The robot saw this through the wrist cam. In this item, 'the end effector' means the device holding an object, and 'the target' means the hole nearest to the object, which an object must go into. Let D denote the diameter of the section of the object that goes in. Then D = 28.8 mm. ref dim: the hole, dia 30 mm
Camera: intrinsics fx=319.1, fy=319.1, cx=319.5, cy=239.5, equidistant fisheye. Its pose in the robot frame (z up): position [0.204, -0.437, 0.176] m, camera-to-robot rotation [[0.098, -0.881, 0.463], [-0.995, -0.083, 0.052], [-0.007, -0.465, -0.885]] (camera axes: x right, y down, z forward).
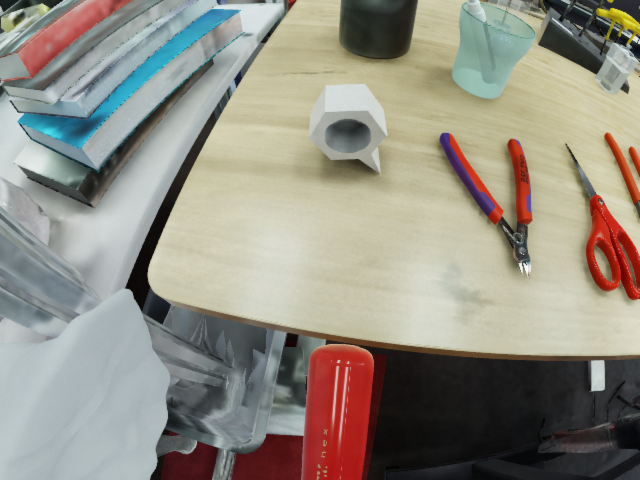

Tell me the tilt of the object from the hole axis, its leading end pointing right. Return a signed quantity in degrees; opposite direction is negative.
3.5

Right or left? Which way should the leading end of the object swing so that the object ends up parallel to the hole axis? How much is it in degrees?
left, 3.5°

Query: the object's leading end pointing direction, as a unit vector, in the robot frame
[0.97, 0.02, 0.26]

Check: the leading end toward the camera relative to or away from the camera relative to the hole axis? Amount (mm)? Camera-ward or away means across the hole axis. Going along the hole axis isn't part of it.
toward, 0.3 mm

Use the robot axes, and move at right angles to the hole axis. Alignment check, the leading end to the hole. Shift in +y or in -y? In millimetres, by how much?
-y, 3.1 mm

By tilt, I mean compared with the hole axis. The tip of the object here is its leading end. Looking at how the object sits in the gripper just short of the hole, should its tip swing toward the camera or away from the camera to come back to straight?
Its tip should swing 14.8° away from the camera.

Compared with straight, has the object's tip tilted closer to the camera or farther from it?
Closer to the camera.

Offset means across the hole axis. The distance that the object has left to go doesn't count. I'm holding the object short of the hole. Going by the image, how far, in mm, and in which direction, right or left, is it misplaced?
3.1 mm, left

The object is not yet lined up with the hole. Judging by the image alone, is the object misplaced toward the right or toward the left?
Toward the left

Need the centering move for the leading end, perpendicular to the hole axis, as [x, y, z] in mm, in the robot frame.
[0.2, -3.1, -0.1]
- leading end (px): (342, 344)
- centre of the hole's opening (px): (347, 136)
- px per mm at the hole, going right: 1.6
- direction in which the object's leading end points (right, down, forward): [0.07, -0.97, 0.22]
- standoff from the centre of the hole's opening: 124.2 mm
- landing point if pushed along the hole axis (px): (342, 136)
